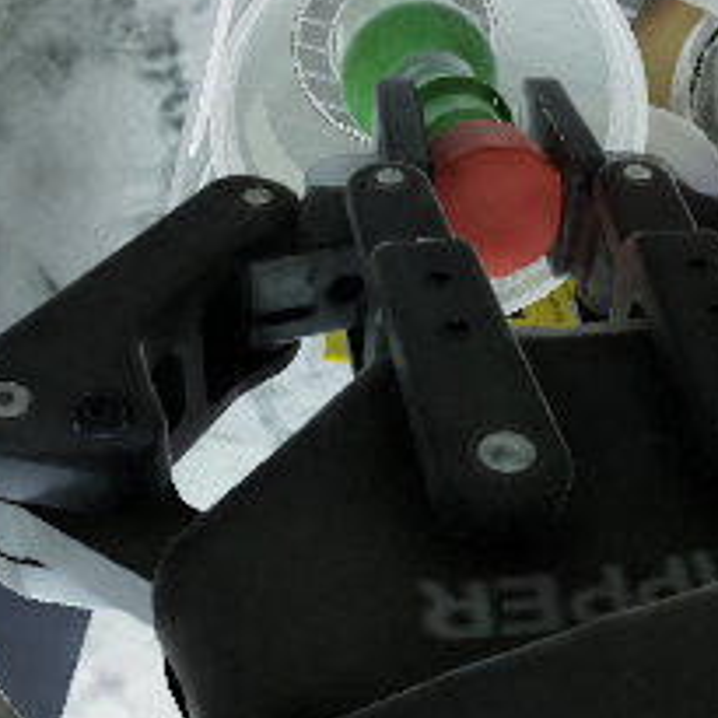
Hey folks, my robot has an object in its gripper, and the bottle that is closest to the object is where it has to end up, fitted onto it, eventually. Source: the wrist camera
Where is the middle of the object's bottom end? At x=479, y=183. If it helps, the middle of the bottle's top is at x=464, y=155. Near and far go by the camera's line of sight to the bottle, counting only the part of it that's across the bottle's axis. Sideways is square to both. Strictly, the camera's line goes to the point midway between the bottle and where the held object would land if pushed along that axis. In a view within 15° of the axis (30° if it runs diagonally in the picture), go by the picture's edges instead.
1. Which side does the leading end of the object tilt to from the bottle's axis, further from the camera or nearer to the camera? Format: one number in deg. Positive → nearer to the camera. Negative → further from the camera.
2.7

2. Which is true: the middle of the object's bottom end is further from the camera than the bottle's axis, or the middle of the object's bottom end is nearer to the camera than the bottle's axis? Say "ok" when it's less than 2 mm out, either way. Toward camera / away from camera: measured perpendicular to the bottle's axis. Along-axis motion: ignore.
Nearer
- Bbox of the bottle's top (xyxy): [416, 108, 512, 201]
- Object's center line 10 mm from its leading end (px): x=490, y=204
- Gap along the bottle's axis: 32.0 mm
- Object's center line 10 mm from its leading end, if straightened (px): x=489, y=202
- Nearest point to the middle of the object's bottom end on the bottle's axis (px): x=491, y=207
